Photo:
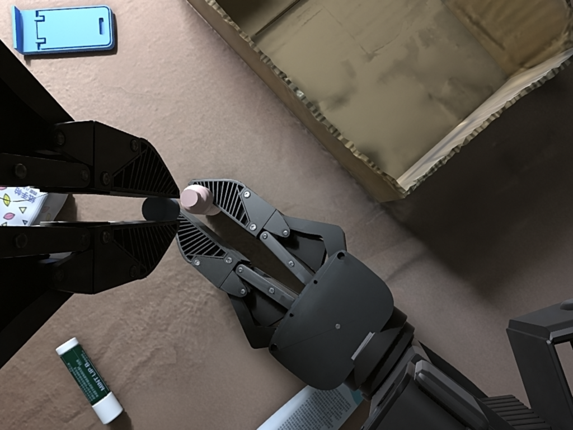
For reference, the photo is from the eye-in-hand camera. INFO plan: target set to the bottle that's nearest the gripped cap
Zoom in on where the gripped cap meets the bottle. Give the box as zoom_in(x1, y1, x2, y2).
zoom_in(120, 170, 220, 270)
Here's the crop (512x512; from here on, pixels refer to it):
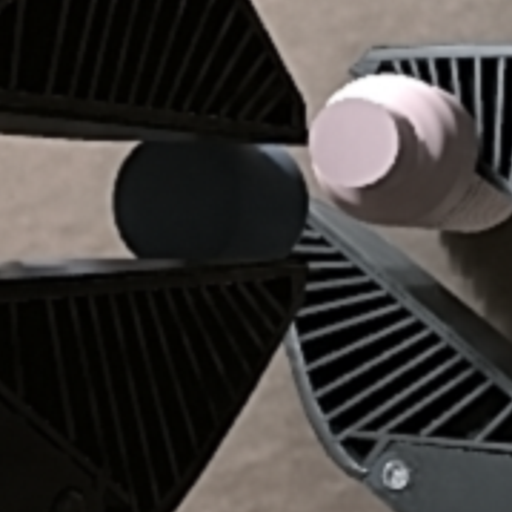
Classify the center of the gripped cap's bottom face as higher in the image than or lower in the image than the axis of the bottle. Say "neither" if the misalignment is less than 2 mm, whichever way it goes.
Lower
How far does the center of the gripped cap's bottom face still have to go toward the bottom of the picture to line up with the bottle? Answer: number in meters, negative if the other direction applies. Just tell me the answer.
-0.009
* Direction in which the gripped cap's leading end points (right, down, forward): [0.25, 0.01, 0.97]
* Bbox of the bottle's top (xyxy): [308, 96, 398, 186]
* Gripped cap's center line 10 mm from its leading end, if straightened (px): (221, 201)
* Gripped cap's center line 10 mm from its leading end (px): (199, 202)
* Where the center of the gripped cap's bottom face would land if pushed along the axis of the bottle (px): (323, 210)
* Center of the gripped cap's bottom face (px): (252, 204)
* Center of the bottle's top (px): (353, 141)
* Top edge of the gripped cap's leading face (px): (261, 136)
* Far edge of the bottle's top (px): (308, 135)
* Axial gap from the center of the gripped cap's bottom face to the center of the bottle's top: 0.027 m
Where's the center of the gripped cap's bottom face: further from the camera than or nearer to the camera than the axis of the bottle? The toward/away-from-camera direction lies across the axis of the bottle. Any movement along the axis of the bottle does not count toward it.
Further
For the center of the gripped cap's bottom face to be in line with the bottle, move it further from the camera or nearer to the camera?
Nearer
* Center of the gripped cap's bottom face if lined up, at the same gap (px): (286, 127)
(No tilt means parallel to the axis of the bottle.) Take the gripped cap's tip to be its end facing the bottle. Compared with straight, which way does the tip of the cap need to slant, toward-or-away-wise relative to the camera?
Away from the camera
